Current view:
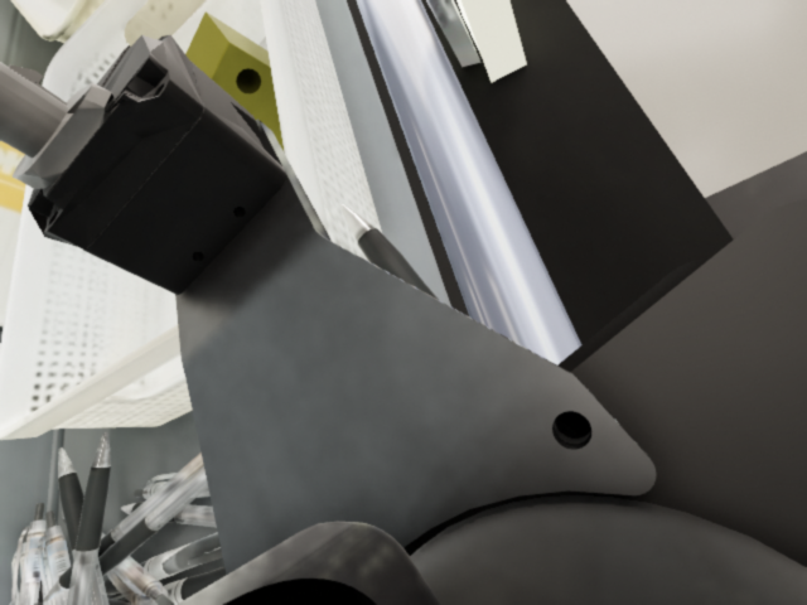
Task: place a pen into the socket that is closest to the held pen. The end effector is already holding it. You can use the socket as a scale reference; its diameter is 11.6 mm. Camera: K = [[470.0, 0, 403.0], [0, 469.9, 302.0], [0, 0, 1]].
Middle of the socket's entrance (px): [248, 81]
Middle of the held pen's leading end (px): [342, 205]
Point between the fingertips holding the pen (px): [596, 507]
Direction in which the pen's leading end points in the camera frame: [-0.59, -0.74, 0.32]
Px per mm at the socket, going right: 2.1
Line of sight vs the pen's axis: 58°
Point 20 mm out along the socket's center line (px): [263, 100]
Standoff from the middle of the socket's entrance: 104.5 mm
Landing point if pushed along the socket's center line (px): [245, 76]
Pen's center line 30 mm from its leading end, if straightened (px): [383, 260]

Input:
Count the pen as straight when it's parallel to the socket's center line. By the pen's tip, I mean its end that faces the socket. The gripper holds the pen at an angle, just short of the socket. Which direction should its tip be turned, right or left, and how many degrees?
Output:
Right, 7 degrees

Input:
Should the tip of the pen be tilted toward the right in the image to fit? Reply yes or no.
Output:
yes

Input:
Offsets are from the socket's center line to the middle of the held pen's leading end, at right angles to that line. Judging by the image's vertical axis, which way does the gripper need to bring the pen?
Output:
Down

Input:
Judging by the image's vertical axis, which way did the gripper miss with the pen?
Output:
Up

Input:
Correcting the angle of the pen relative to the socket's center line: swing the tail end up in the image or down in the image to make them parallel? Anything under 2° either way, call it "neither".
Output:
Up

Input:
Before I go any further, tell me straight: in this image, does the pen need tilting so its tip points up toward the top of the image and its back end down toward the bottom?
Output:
No

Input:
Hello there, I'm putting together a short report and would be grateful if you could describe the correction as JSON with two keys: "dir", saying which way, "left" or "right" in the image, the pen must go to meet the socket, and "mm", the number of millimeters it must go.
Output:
{"dir": "right", "mm": 0.9}

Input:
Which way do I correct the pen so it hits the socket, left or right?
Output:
right
